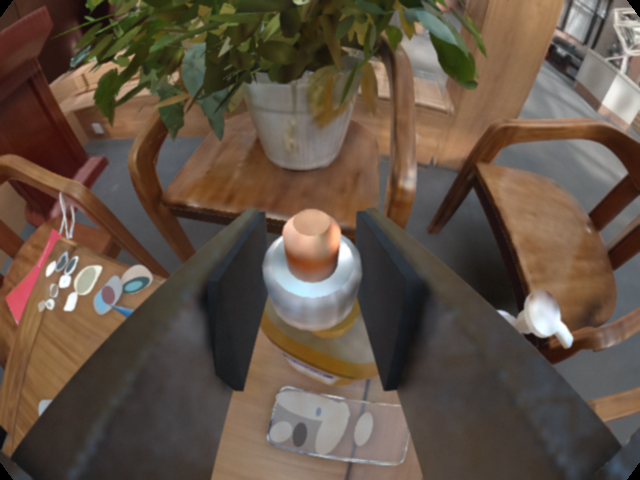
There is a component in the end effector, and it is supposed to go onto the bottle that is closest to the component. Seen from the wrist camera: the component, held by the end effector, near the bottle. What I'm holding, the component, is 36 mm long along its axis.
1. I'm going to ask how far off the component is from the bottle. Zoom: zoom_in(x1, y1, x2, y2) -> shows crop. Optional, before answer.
zoom_in(260, 150, 450, 340)
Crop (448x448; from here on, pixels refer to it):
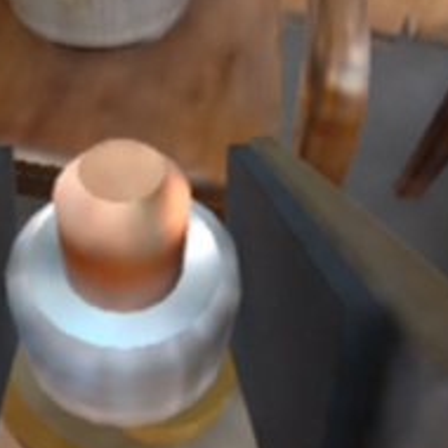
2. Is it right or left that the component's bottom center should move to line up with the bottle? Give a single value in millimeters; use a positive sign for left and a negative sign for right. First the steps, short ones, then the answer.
Bottom at (125, 331), bottle at (166, 357)
Gap along the axis ≈ 14.5 mm
Pushed straight on, it lands at (126, 361)
Its miss has a component of 39.9 px left
Scale that way ≈ 5.76 px/mm
Offset = 39.9 / 5.76 = 6.9 mm
Final answer: -6.9
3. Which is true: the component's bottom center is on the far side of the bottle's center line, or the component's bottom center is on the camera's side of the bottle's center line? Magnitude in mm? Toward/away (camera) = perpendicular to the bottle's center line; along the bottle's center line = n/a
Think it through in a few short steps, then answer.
Bottom at (125, 331), bottle at (166, 357)
Gap along the axis ≈ 14.5 mm
Pushed straight on, it lands at (126, 361)
Its miss has a component of 6.8 px towards the camera
Scale that way ≈ 5.4 px/mm
Offset = 6.8 / 5.4 = 1.3 mm
Final answer: 1.3 mm to the camera's side
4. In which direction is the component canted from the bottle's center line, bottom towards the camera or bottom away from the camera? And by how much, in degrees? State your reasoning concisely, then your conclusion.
If it were straight, the component would be seen about 22° from end-on
It's seen about 28° from end-on
Its tail end leans 28 - 22 = 6° away from the camera, so its bottom points towards the camera
Final answer: 6° towards
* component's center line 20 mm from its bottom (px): (123, 256)
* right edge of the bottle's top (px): (237, 360)
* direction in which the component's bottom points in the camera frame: [-0.01, 0.63, 0.78]
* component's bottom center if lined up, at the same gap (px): (170, 326)
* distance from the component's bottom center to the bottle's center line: 7.0 mm
